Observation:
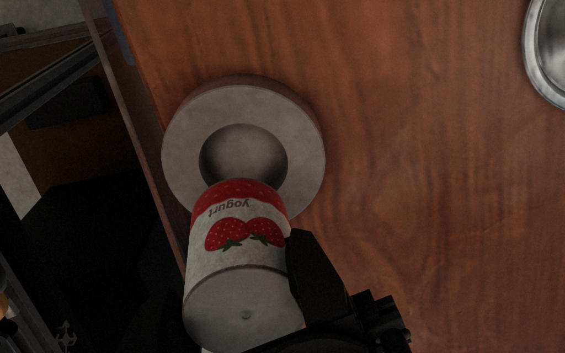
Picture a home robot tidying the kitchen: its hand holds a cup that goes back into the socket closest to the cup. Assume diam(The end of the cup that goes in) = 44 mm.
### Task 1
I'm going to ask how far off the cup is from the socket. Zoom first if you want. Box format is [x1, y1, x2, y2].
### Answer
[110, 43, 420, 353]
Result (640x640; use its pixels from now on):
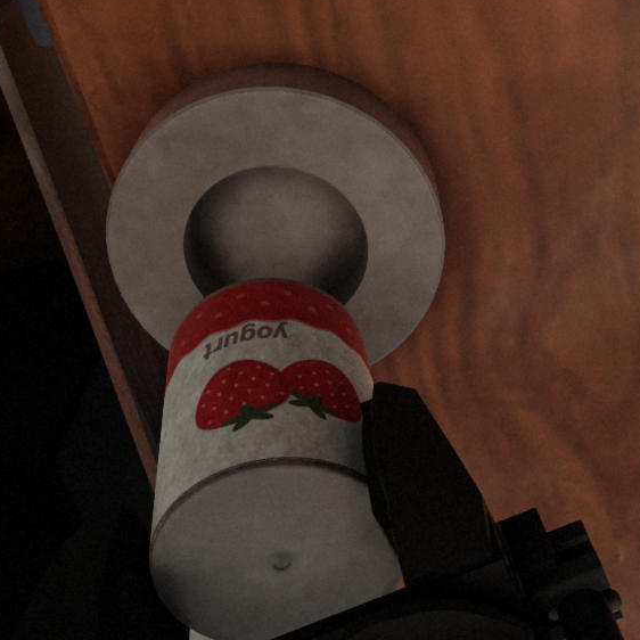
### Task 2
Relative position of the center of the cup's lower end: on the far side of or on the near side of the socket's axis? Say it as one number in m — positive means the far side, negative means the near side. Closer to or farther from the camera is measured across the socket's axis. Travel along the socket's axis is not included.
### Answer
0.0122
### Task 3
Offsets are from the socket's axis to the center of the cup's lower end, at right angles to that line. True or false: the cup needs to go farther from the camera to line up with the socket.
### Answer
False
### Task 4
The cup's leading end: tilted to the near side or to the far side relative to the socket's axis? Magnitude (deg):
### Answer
0 degrees
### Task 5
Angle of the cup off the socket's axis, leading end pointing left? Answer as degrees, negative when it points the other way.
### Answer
7
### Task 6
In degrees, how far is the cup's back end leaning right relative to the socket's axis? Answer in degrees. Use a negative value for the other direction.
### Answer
7
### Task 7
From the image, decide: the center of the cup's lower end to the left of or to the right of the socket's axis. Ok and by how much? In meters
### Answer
Right, 0.0019 m
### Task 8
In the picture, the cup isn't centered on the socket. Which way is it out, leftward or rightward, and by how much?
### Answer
Rightward, 1.9 mm
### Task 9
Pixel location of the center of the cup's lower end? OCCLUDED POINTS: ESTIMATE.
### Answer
(267, 359)
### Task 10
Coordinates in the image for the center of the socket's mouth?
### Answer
(275, 251)
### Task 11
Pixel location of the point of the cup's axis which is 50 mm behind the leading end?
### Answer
(278, 521)
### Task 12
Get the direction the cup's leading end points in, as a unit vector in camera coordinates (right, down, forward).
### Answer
[-0.12, -0.51, 0.85]
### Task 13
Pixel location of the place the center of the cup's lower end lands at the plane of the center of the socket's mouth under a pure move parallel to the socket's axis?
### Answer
(277, 295)
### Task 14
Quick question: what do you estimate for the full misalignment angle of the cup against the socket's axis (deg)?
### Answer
7 degrees
